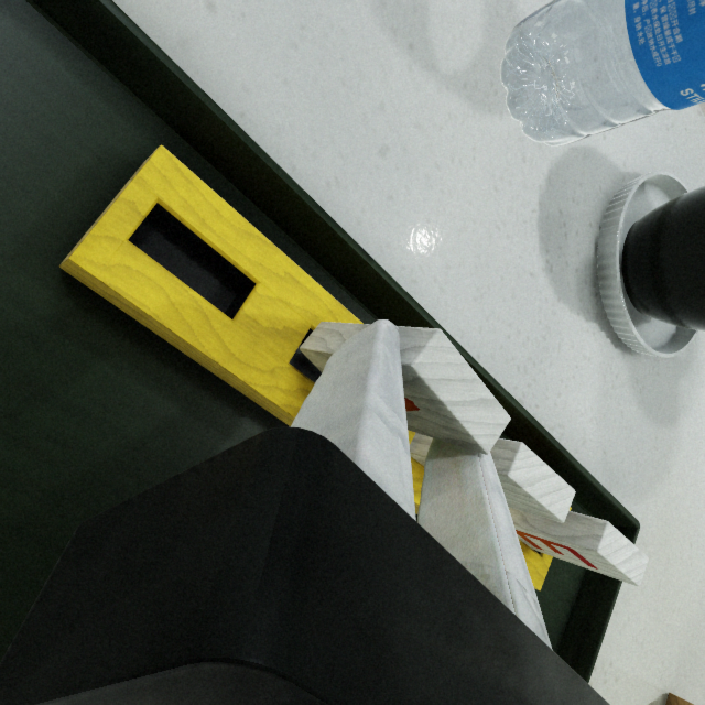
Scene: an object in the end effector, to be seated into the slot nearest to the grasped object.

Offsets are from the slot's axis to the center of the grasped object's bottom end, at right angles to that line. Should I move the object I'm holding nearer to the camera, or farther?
I should move it farther.
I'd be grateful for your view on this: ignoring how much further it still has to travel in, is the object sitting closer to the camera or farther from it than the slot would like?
closer
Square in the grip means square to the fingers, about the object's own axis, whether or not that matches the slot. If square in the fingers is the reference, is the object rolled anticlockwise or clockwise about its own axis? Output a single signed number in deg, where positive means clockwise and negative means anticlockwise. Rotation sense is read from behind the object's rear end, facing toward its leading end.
+0.3
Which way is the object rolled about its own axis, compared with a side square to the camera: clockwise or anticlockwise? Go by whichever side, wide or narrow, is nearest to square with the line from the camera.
Clockwise
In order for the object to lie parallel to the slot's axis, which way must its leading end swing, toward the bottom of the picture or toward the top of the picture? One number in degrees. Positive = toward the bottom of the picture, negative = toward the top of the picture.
+4.2
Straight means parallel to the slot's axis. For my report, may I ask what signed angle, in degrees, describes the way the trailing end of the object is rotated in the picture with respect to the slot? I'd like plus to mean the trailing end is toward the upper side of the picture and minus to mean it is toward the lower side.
-4.2°
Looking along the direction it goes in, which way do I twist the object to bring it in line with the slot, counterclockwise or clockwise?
Twist it 6.9° counterclockwise.
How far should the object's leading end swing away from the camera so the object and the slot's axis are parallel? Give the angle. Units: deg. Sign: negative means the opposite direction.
-2.6
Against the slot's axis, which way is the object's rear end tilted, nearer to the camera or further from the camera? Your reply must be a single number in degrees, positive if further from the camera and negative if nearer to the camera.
-2.6
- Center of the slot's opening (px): (339, 376)
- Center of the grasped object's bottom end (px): (343, 369)
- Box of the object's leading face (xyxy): [297, 319, 385, 417]
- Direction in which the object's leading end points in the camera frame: [-0.53, -0.08, 0.85]
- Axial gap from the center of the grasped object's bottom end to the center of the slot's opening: 5.4 mm
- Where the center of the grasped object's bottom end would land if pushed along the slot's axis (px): (334, 369)
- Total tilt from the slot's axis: 5.0°
